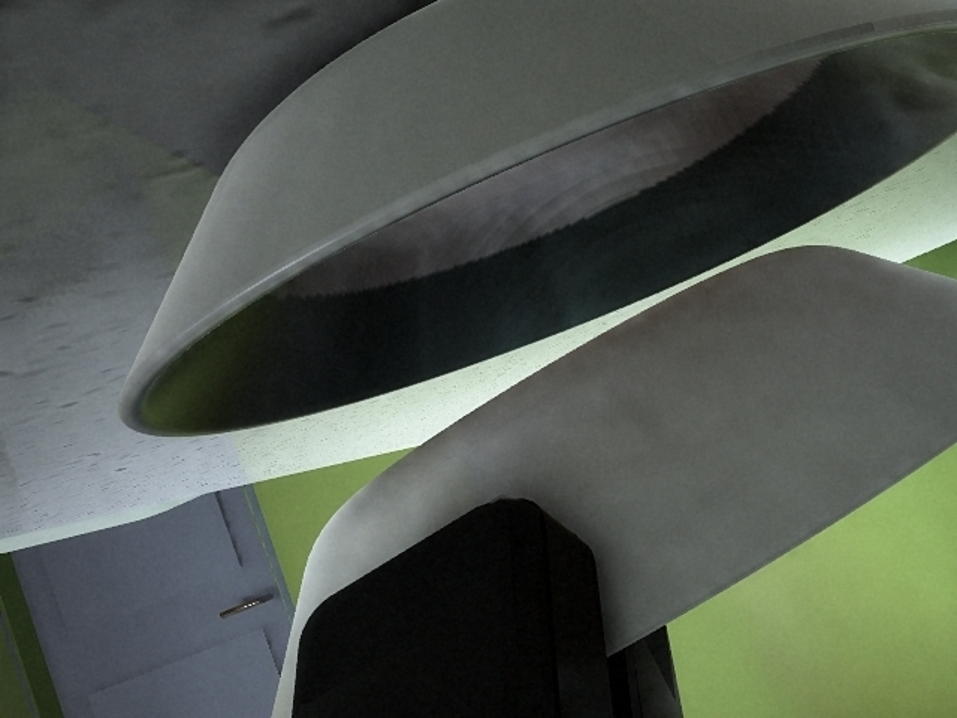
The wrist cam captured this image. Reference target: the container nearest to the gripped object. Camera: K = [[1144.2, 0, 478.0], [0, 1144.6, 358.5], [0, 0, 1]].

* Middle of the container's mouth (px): (576, 266)
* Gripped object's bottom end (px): (559, 383)
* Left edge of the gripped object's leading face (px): (322, 522)
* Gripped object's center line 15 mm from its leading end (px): (634, 511)
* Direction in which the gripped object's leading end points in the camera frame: [-0.50, -0.86, 0.13]
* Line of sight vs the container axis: 80°
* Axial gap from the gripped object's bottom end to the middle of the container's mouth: 9.8 mm
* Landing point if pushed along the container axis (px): (524, 296)

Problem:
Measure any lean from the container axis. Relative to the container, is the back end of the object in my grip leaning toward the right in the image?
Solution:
Yes

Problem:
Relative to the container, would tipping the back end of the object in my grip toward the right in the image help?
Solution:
No

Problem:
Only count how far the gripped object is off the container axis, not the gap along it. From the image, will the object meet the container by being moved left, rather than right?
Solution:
No

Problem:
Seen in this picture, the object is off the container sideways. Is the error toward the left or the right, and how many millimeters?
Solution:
Toward the left, 6.0 mm

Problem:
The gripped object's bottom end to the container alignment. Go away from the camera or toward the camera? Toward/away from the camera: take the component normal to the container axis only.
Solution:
Toward

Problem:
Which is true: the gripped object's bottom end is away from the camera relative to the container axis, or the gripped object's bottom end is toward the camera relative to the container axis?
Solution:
Away
